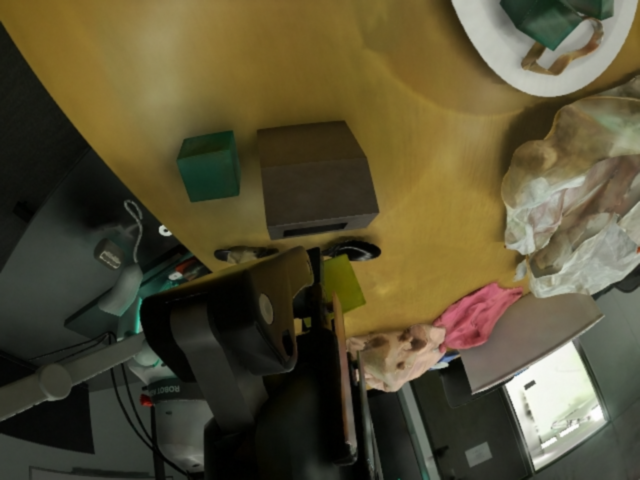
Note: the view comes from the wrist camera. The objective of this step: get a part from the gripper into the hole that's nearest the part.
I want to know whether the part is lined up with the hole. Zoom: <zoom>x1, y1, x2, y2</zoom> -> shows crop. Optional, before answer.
<zoom>250, 190, 400, 340</zoom>
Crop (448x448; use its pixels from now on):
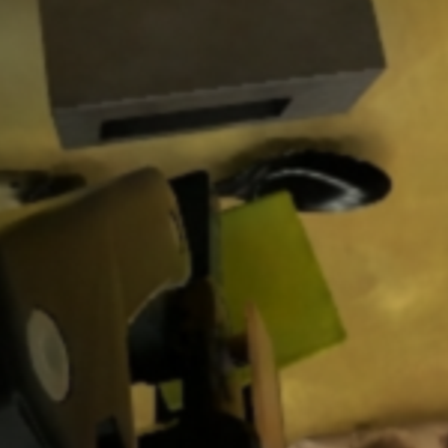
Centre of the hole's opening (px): (194, 119)
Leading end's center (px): (199, 221)
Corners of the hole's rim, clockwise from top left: (97, 121), (294, 96), (280, 116), (100, 140)
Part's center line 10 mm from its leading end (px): (219, 275)
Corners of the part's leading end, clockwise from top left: (107, 251), (285, 183), (285, 192), (119, 256)
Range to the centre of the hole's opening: 16.3 cm
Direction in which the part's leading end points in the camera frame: [-0.35, -0.91, 0.19]
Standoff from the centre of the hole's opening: 19 mm
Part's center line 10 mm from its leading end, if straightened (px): (208, 278)
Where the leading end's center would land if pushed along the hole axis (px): (182, 116)
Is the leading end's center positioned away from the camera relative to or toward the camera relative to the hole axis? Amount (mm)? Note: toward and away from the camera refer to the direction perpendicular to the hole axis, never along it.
Unclear from this view: somewhere between 5 mm toward and 5 mm away. I'd look again from closer, or from another side.
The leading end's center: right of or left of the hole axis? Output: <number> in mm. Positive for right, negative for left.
-2
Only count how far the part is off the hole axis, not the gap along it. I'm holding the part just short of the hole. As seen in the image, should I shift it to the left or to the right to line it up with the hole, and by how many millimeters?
To the right, 2 mm
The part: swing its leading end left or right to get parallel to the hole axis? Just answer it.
Right
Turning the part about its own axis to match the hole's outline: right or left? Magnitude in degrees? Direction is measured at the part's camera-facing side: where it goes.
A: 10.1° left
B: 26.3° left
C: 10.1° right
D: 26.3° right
C
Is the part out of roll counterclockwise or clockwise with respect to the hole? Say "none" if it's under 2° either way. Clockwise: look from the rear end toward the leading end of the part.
Counterclockwise
